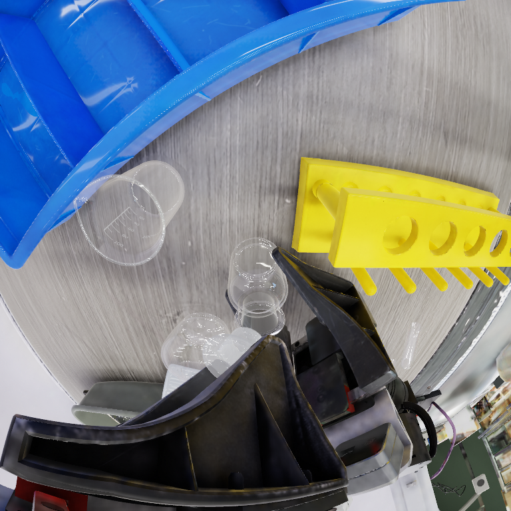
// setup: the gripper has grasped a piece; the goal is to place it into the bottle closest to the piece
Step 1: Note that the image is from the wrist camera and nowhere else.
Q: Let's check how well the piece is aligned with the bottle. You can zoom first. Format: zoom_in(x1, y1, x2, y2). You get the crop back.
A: zoom_in(190, 280, 290, 380)
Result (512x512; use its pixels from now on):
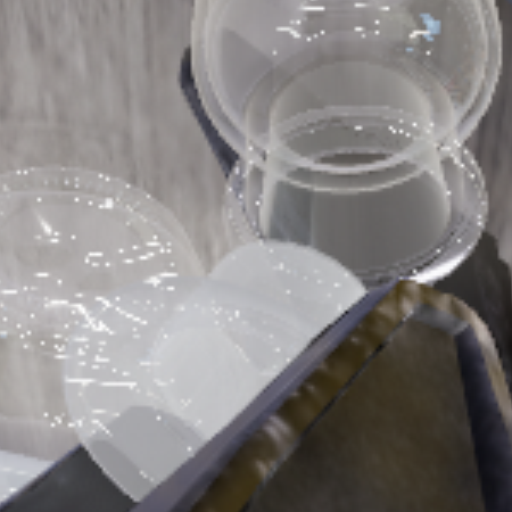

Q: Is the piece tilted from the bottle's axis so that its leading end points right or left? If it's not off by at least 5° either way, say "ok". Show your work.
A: Leading end at [293, 314]
10 mm back along its center line: [263, 366]
If it were straight, that would be at [293, 381]
The difference has a component of 29.9 px left
At about 8.94 px/mm, that's 29.9 / 8.94 = 3.3 mm
Its rear end leans asin(3.3 / 10) = 19° that way, so its leading end points right
Answer: Right

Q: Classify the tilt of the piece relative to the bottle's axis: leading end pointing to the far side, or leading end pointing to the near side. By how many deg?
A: Far side, 11°

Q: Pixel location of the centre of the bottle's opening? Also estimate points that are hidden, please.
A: [355, 223]

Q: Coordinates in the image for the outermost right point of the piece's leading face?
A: [381, 330]

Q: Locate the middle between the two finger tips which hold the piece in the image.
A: [216, 351]

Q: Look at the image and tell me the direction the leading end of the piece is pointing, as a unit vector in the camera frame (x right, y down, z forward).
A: [0.31, -0.32, 0.89]

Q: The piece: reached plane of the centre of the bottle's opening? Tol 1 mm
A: No

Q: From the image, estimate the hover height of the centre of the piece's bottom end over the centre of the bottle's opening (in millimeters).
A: 13.5 mm

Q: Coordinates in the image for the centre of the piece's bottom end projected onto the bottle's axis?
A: [359, 304]

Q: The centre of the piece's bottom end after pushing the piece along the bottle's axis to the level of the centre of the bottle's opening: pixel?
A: [292, 232]
